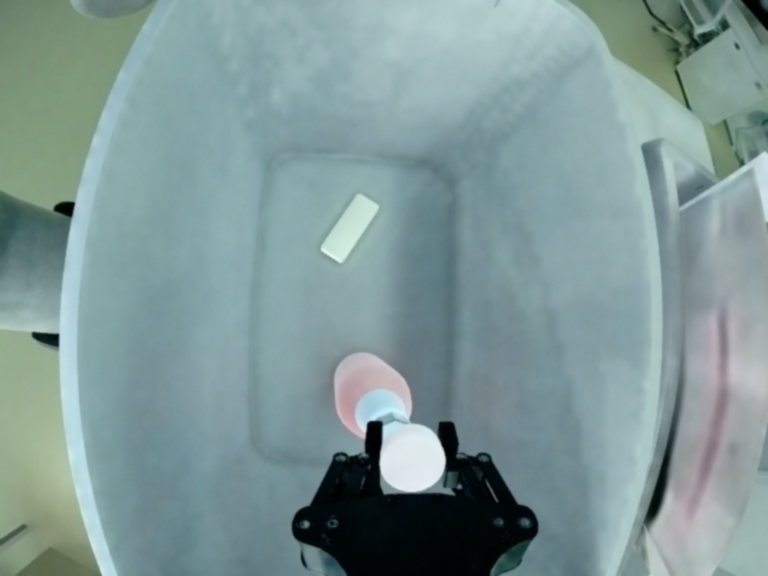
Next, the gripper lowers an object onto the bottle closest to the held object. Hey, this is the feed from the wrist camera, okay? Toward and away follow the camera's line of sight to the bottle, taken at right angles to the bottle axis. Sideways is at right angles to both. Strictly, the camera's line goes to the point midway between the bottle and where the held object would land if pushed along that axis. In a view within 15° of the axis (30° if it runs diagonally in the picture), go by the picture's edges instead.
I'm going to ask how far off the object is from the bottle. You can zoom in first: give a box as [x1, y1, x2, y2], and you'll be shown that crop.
[360, 390, 460, 490]
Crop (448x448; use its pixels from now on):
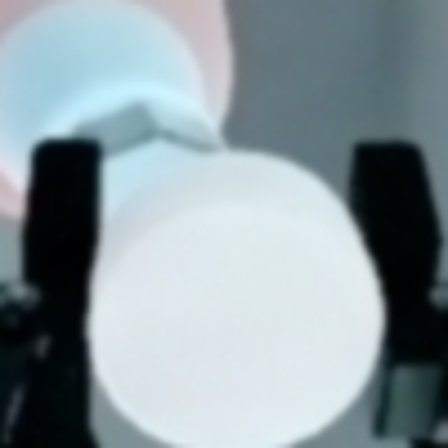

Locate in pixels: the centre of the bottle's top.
[156, 221]

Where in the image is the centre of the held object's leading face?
[228, 277]

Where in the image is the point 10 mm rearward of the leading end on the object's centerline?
[233, 310]

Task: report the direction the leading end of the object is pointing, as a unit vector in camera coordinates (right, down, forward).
[0.02, 0.11, 0.99]

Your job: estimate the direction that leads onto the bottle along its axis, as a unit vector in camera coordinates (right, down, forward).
[-0.15, 0.10, 0.98]

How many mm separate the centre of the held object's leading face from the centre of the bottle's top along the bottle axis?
22.2 mm

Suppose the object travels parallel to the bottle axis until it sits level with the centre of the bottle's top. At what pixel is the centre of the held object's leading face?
[187, 214]

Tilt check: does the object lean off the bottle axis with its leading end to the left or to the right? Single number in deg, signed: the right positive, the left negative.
9

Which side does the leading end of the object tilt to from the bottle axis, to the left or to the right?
right

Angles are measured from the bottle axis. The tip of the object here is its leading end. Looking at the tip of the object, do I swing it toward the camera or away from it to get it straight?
Toward
